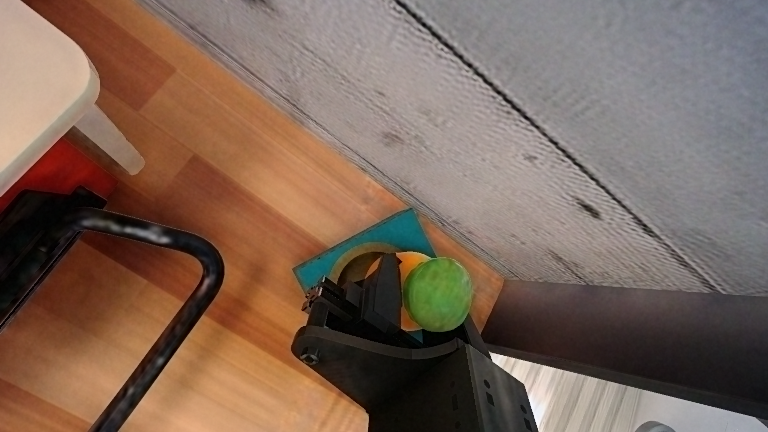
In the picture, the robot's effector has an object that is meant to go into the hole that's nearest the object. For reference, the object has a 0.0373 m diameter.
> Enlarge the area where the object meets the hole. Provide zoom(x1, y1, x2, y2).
zoom(310, 160, 530, 380)
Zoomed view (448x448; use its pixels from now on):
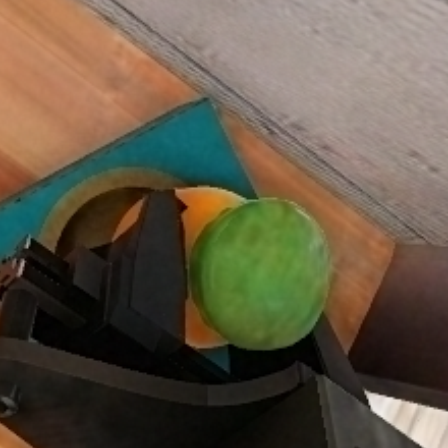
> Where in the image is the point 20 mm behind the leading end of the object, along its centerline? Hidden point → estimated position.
(215, 267)
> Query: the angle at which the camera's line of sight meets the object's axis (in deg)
29 degrees
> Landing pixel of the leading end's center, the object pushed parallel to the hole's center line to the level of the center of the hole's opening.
(171, 261)
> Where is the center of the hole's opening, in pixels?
(133, 269)
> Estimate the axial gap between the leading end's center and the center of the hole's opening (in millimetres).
2 mm
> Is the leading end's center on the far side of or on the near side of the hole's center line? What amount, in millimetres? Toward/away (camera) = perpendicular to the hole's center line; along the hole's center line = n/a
Far side, 10 mm
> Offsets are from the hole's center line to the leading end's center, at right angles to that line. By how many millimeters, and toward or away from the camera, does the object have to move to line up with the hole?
10 mm toward the camera.
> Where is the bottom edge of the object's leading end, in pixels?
(161, 336)
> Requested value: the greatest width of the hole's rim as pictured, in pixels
169 px
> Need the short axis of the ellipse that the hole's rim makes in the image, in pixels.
156 px
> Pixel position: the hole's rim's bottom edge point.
(117, 354)
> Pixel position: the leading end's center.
(174, 261)
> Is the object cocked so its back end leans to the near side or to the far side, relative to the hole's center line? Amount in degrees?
Far side, 6 degrees
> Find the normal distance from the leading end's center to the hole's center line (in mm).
10 mm
